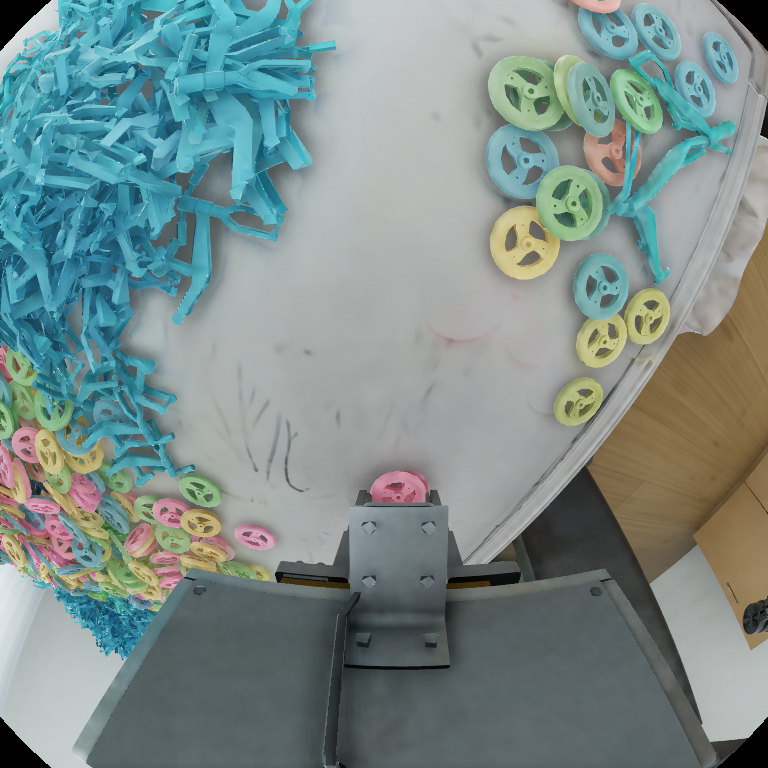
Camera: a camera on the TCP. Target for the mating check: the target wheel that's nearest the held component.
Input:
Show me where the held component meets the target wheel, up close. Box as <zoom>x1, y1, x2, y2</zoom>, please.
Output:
<zoom>350, 430, 460, 540</zoom>
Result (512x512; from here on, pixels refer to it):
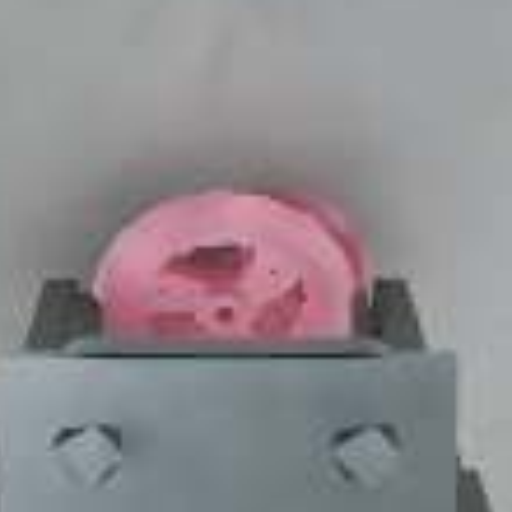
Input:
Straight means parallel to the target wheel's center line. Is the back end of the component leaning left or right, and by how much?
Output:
Left, 3°
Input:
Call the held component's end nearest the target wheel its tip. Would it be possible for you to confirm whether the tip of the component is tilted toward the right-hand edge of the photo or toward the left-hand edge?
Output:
It is tilted toward the right-hand edge.
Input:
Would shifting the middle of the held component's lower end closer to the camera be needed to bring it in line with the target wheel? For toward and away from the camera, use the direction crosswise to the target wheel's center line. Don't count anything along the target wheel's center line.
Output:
No
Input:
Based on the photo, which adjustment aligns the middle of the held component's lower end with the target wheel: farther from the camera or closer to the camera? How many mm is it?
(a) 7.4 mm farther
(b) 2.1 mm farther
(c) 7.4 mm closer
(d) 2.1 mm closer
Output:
a
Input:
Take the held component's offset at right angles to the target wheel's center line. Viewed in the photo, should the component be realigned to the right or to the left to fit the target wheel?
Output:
Right
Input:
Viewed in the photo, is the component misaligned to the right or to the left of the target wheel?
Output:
Left
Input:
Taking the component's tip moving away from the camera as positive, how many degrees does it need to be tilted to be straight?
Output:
-11°
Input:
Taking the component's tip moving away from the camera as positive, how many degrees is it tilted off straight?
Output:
11°
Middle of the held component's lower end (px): (225, 287)
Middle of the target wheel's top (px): (245, 292)
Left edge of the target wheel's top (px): (124, 303)
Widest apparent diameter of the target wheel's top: 240 px
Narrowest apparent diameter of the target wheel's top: 149 px
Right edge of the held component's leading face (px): (352, 279)
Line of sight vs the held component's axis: 40°
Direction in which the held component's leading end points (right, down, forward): [0.04, -0.38, 0.93]
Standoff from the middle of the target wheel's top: 5.0 mm
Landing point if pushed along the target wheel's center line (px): (222, 256)
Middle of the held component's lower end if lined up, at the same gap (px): (248, 323)
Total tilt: 11°
